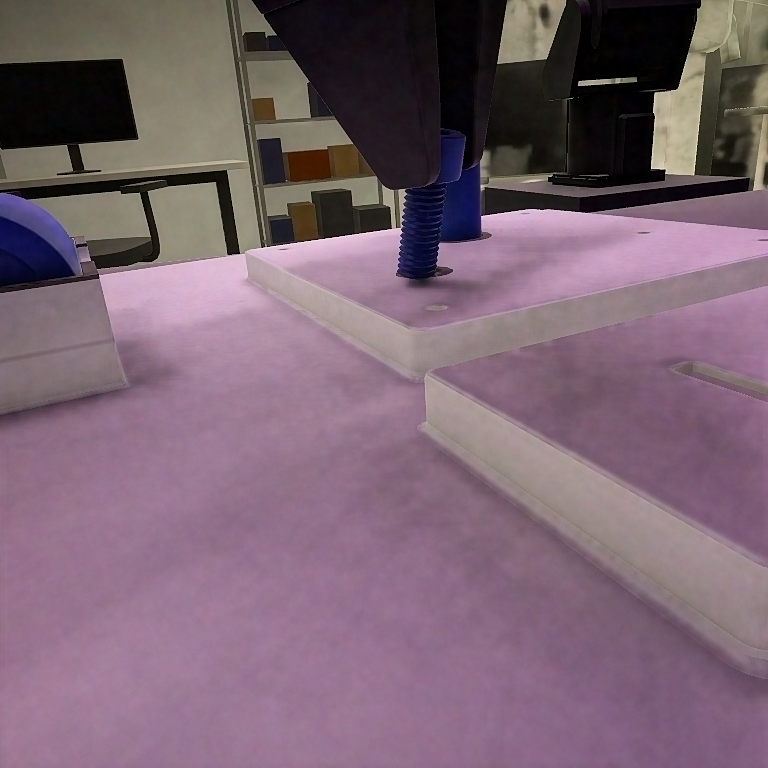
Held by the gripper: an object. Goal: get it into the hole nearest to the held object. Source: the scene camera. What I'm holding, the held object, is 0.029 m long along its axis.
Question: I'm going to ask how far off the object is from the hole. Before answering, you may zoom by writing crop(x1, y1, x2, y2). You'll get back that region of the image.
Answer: crop(300, 160, 490, 350)
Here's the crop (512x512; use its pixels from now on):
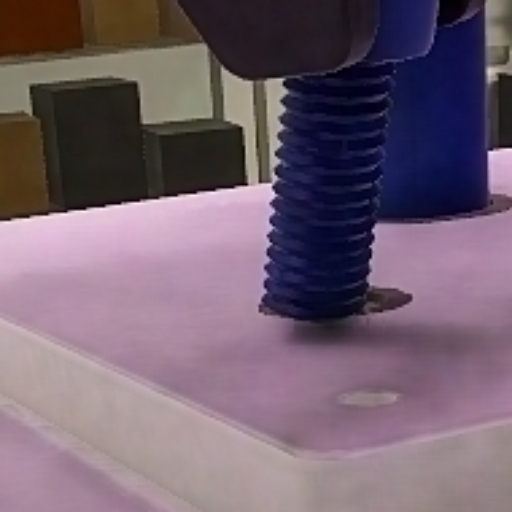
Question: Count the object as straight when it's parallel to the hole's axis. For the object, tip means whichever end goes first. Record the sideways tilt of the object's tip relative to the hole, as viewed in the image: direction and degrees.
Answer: Left, 9°
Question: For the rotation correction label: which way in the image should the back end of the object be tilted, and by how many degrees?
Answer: Left, 9°
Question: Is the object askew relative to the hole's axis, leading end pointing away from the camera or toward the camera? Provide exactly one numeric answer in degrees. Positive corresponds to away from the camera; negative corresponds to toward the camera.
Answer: +9
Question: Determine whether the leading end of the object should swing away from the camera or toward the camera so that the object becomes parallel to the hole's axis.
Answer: Toward
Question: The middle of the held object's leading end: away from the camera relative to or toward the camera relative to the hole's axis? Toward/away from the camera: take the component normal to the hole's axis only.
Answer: Toward
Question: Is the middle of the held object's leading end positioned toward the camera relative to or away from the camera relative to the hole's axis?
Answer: Toward
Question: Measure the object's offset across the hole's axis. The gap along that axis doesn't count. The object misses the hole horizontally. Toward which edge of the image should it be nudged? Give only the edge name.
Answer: right
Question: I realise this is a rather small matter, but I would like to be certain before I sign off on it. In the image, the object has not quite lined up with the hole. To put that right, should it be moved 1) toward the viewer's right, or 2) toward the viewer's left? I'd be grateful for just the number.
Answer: 1
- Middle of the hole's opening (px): [335, 301]
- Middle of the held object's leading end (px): [313, 305]
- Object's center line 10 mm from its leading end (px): [328, 181]
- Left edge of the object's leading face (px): [260, 300]
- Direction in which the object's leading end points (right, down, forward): [-0.09, 0.86, 0.51]
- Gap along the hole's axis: 1.8 mm
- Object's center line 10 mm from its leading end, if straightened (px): [306, 176]
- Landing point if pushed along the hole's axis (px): [314, 328]
